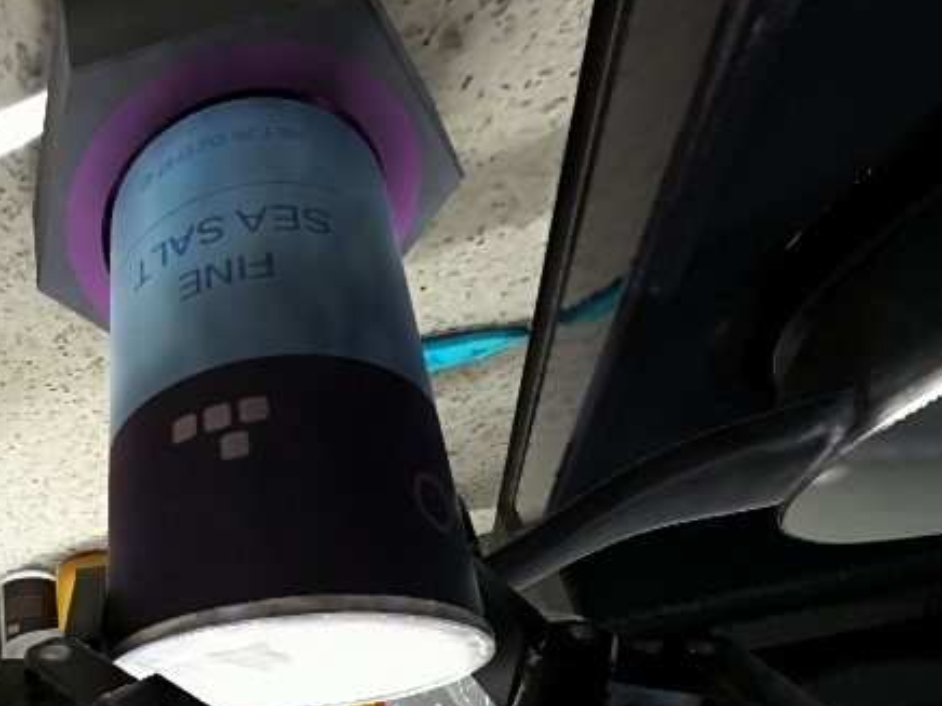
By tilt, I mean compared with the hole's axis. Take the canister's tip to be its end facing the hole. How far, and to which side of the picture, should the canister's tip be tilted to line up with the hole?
5° to the left
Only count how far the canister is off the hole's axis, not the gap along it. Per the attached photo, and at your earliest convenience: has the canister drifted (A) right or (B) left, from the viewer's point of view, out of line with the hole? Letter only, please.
A
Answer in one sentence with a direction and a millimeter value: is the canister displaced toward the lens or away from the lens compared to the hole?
It is displaced 2 mm toward the lens.
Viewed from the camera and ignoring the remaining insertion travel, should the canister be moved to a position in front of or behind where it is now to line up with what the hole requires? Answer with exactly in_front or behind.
behind
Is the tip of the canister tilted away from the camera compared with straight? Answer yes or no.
yes
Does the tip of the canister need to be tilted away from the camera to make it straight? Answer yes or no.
no
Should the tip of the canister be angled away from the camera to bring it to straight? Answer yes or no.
no
